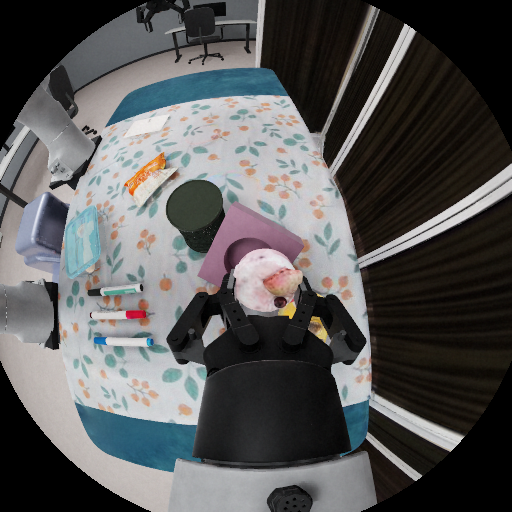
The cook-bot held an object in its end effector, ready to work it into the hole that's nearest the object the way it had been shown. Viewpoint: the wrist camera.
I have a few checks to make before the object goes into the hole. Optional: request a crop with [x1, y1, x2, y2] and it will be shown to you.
[180, 160, 350, 330]
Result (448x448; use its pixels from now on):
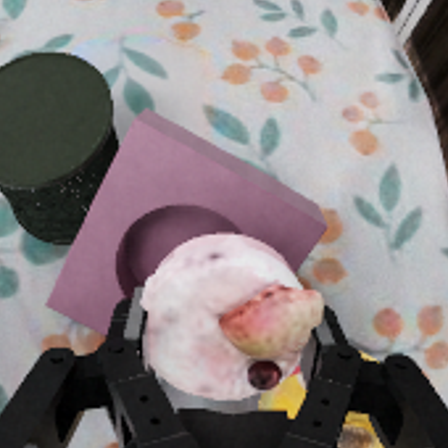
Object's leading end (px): x=224, y=298
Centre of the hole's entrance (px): x=184, y=271
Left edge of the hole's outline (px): x=115, y=262
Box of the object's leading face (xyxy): [151, 232, 297, 355]
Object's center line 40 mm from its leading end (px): x=223, y=360
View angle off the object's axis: 33°
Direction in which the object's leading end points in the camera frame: [0.05, -0.47, 0.88]
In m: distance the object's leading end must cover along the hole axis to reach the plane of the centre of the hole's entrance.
Can't tell exactly at this size: roughly 0.025 to 0.051 m. A closer look would help.
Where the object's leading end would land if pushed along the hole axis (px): x=225, y=261
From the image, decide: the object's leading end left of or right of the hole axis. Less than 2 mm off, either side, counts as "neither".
Right
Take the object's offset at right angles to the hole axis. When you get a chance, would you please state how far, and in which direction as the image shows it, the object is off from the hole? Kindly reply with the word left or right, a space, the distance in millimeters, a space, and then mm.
right 19 mm
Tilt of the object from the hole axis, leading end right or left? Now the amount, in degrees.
Left, 1°
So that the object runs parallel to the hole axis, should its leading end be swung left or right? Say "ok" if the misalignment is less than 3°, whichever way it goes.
ok
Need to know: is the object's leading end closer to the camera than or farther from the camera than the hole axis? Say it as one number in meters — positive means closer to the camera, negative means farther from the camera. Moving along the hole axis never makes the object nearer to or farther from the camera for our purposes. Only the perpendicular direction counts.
0.008
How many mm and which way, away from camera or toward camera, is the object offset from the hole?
8 mm toward the camera.
